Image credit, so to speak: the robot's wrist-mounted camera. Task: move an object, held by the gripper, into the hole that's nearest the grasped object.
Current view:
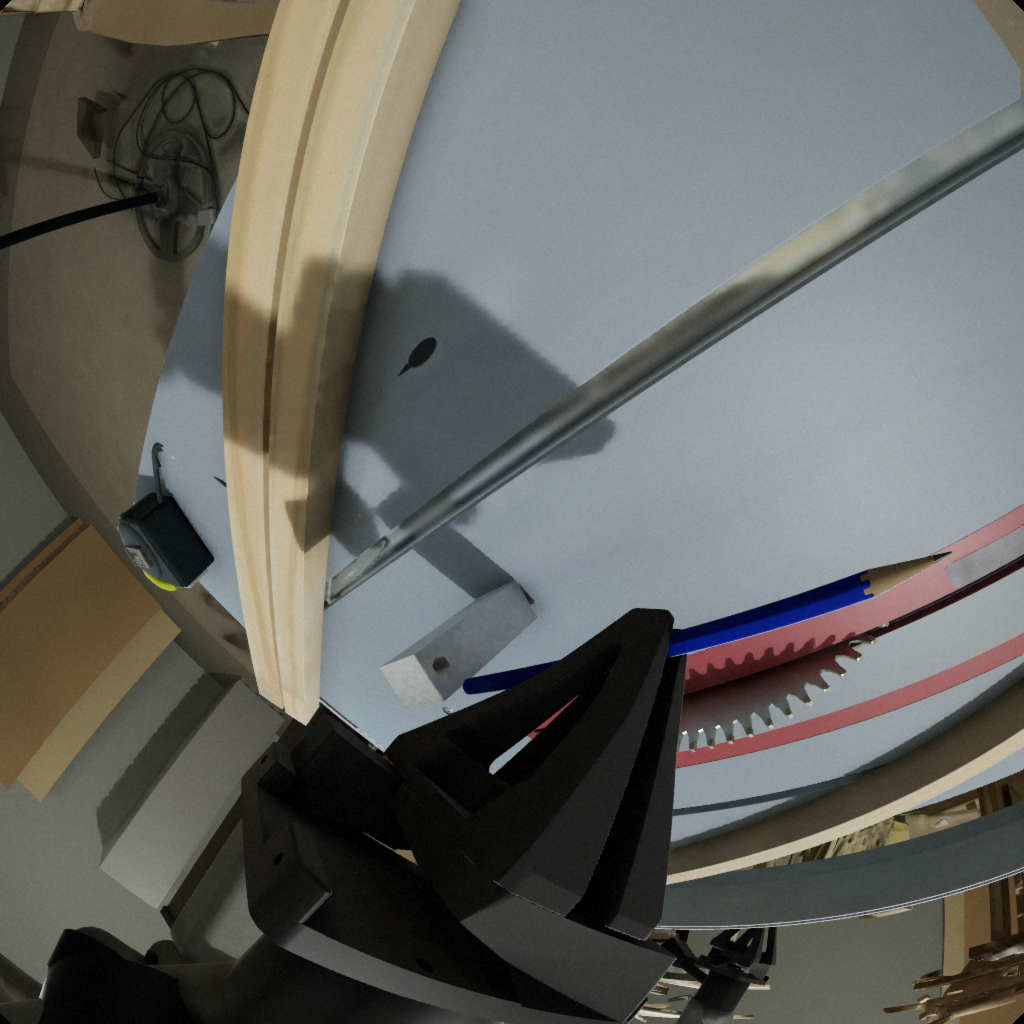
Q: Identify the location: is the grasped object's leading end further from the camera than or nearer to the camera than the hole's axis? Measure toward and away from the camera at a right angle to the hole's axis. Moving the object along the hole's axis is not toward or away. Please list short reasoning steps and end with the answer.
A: Leading end at (467, 687), hole at (441, 666)
Gap along the axis ≈ 7.4 mm
Pushed straight in, it lands at (454, 690)
Its miss has a component of 5.5 px further from the camera
Scale that way ≈ 2.09 px/mm
Offset = 5.5 / 2.09 = 2.6 mm
=> Further
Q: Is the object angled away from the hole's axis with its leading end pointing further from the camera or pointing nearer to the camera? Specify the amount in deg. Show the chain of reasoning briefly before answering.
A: If it were straight, the object would be seen about 40° from end-on
It's seen about 39° from end-on
Its tail end leans 40 - 39 = 1° nearer to the camera, so its leading end points further from the camera
=> Further, 1 degree
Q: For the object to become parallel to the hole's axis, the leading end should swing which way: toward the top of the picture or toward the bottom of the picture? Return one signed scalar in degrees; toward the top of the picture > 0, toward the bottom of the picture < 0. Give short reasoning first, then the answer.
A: Leading end at (467, 687)
50 mm back along its center line: (573, 667)
If it were straight, that would be at (572, 655)
The difference has a component of 11.5 px toward the bottom of the picture
At about 3.33 px/mm, that's 11.5 / 3.33 = 3.5 mm
Its tail end leans asin(3.5 / 50) = 4° that way, so its leading end points toward the top of the picture
=> -4
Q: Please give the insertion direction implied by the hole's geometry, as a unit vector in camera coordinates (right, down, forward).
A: [-0.68, 0.42, 0.60]
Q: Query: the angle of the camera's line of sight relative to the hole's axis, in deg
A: 38 degrees
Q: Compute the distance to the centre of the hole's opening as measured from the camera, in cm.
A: 18.7 cm
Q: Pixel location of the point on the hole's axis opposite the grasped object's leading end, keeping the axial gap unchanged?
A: (453, 662)
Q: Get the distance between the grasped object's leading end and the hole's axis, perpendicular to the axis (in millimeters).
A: 10.5 mm
